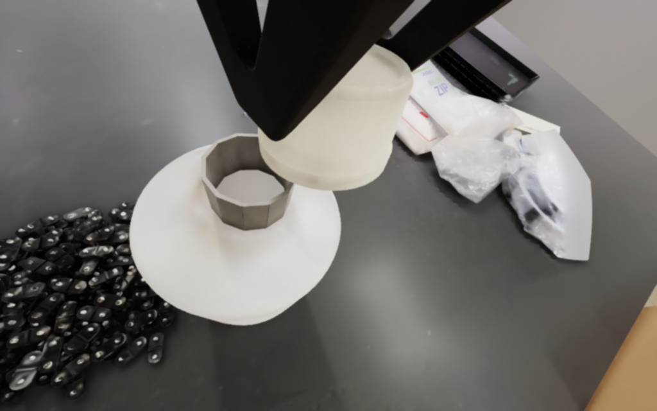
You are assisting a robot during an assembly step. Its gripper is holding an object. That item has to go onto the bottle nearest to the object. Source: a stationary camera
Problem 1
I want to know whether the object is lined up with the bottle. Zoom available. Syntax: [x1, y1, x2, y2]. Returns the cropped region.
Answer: [100, 0, 420, 320]
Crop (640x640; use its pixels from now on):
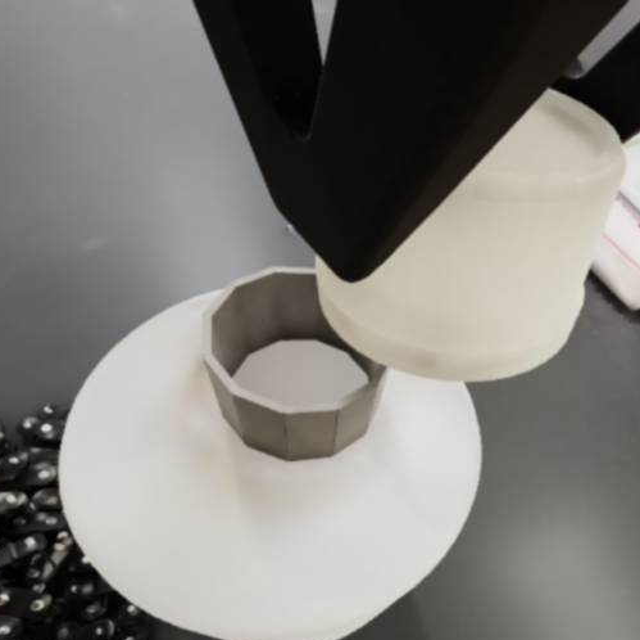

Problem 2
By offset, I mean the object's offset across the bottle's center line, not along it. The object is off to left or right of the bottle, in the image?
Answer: Right

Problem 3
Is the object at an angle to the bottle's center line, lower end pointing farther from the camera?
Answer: No

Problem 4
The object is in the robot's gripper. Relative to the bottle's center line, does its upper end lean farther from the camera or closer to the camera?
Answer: Farther

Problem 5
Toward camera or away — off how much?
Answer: 2 mm away from the camera.

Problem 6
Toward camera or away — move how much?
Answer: 2 mm toward the camera.

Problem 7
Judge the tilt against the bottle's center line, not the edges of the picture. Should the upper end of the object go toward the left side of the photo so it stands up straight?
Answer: No

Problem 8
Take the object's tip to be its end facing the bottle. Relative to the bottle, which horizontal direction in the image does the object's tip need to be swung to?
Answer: Left

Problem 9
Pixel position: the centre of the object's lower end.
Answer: (450, 294)

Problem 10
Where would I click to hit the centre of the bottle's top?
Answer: (303, 333)

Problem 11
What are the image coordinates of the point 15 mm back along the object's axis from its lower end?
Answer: (464, 203)

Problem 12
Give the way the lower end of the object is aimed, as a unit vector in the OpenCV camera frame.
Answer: [-0.14, 0.61, 0.78]

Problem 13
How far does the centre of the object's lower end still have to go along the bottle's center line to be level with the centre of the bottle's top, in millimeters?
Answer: 16 mm

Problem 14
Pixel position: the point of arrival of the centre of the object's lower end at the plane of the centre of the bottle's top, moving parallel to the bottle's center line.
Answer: (427, 352)
